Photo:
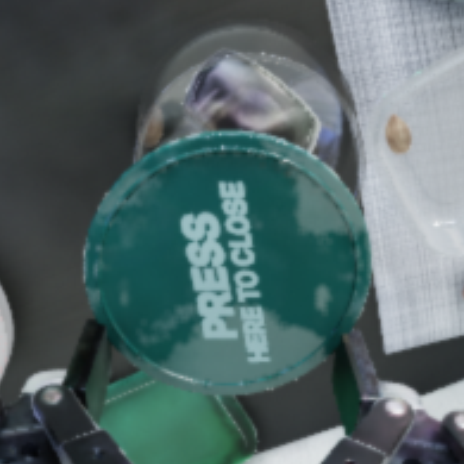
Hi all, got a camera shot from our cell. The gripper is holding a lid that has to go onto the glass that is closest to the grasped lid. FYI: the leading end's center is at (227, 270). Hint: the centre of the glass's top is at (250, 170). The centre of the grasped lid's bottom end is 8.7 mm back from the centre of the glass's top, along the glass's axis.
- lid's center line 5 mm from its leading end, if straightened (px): (227, 277)
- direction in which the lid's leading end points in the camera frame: [-0.01, -0.44, 0.90]
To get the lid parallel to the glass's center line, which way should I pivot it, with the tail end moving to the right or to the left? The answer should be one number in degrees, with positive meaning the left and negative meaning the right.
1
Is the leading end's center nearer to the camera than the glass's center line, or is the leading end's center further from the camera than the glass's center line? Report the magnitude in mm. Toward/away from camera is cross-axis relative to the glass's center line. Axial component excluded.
29.5 mm further
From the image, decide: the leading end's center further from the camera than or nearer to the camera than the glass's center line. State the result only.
further
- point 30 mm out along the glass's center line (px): (253, 200)
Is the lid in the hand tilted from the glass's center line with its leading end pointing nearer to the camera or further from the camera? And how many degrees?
1 deg nearer
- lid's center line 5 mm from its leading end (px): (227, 277)
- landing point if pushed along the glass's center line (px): (227, 259)
